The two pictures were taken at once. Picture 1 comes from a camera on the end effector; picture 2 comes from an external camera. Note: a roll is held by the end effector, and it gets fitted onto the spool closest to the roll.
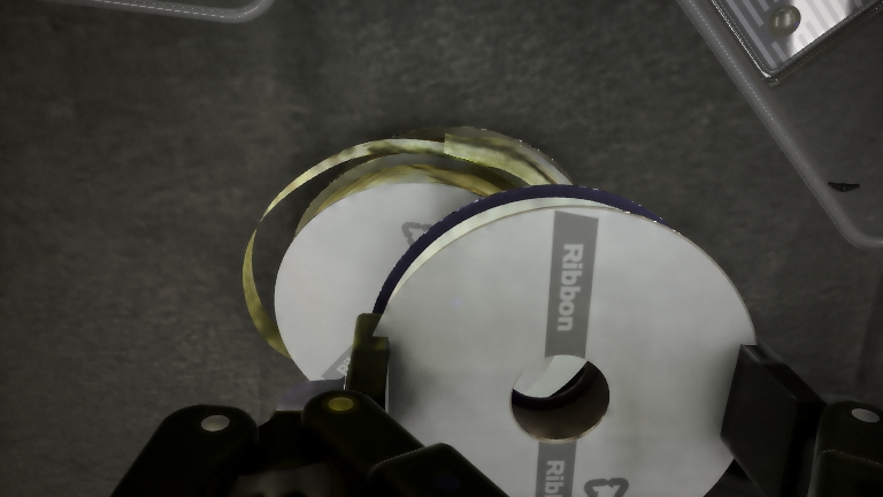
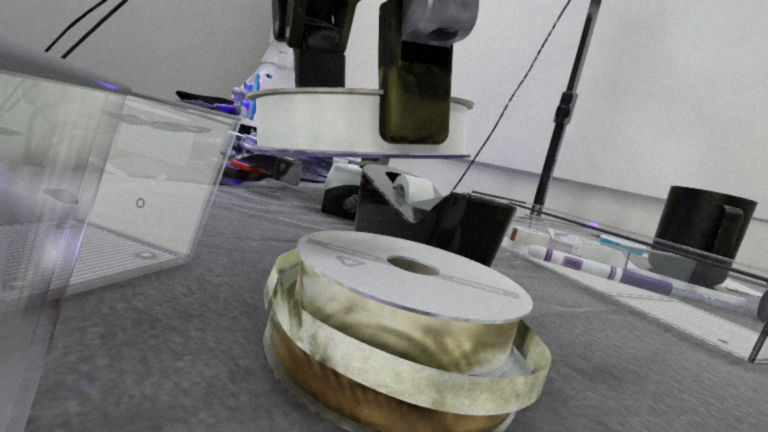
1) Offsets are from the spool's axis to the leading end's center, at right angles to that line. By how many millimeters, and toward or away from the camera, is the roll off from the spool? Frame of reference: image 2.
18.3 mm away from the camera.

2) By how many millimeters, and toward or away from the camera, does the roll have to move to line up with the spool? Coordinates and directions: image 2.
18.3 mm toward the camera.

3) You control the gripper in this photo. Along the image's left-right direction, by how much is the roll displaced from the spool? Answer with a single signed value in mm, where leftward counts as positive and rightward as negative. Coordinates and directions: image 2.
+28.3 mm

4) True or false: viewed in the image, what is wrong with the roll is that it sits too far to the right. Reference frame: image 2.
False

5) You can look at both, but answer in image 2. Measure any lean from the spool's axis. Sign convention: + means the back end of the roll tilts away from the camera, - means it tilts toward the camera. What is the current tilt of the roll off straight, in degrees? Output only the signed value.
-3

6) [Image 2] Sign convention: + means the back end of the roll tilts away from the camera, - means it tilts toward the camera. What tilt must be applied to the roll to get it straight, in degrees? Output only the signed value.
+3

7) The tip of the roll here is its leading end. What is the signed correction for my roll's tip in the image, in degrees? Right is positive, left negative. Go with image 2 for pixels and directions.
-11°

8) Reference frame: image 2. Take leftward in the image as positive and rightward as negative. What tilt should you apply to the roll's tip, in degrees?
11°
